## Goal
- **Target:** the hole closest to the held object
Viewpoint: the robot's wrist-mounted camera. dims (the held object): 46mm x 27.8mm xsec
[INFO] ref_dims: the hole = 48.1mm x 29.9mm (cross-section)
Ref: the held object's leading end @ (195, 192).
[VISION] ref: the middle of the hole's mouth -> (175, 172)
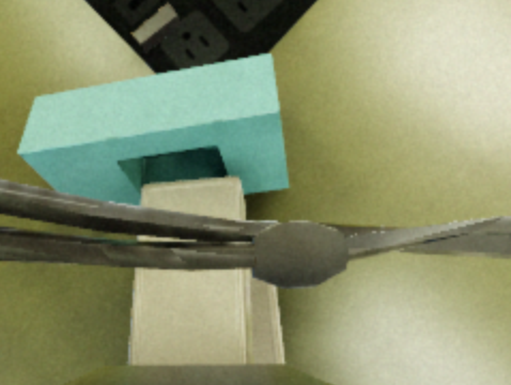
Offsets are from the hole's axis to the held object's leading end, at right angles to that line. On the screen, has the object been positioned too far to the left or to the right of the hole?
It has been positioned too far to the right.
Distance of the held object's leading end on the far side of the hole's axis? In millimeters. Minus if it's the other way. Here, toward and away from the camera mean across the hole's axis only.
6.8
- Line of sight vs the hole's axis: 54°
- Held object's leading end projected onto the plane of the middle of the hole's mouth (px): (196, 181)
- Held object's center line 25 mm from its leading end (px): (195, 240)
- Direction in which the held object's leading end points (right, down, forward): [-0.03, -0.89, 0.45]
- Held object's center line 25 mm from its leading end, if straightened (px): (195, 238)
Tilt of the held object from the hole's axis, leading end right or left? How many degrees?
0°
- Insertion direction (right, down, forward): [-0.03, -0.84, 0.54]
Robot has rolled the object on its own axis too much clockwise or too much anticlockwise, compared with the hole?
clockwise
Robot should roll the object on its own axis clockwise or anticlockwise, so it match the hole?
anticlockwise
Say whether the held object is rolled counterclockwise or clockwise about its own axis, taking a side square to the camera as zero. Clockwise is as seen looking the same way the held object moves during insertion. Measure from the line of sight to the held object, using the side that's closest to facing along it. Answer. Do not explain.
Counterclockwise
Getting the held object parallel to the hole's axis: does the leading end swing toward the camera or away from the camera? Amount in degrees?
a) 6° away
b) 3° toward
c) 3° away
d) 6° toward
a
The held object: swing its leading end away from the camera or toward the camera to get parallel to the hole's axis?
Away
